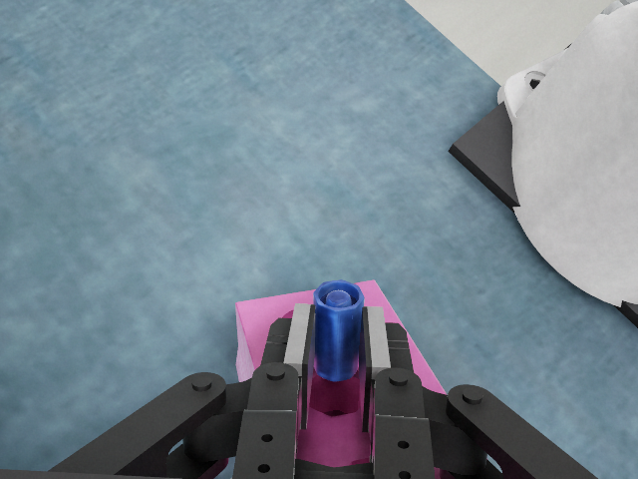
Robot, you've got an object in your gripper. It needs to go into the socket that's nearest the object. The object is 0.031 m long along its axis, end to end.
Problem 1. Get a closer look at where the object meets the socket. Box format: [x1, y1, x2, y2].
[220, 210, 450, 440]
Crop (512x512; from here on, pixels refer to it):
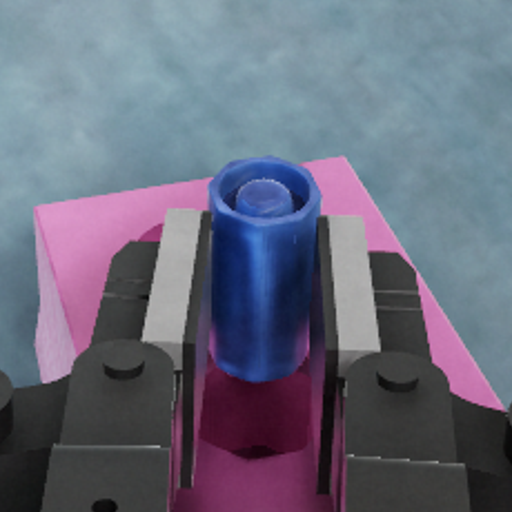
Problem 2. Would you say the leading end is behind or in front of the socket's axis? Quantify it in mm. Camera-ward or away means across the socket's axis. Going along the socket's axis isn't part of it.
behind, 11.5 mm
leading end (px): (257, 347)
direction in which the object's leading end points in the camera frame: [-0.02, 0.84, 0.54]
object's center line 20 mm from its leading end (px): (262, 248)
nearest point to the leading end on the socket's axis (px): (257, 400)
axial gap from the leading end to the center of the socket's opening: 1.4 mm
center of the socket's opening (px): (257, 407)
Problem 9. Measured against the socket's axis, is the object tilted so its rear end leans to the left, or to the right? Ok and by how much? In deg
right, 1°
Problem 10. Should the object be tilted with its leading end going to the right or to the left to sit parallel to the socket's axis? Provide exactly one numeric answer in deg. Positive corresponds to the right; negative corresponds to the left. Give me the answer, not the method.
+1
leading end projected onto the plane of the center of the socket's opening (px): (257, 353)
